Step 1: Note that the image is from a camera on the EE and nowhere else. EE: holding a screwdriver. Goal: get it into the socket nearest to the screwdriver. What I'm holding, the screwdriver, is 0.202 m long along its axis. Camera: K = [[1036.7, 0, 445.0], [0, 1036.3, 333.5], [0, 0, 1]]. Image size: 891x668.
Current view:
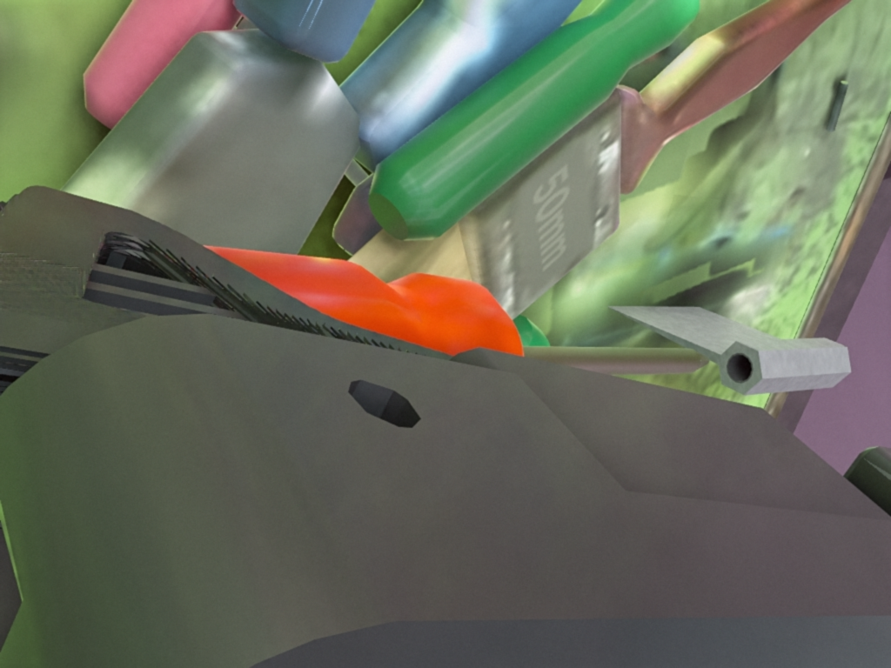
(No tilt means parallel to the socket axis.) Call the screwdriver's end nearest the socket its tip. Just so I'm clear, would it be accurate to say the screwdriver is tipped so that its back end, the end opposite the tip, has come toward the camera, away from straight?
Yes
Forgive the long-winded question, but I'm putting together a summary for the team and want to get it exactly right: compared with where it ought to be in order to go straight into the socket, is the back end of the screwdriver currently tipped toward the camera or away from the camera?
Toward
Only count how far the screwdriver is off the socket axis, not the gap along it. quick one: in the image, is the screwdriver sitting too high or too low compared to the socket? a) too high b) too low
a
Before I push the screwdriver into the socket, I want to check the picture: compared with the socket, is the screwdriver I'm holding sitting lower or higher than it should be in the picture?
higher
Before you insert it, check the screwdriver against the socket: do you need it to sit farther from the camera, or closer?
Closer
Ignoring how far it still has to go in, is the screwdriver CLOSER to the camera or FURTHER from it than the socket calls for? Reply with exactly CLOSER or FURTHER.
FURTHER
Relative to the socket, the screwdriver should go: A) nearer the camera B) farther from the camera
A
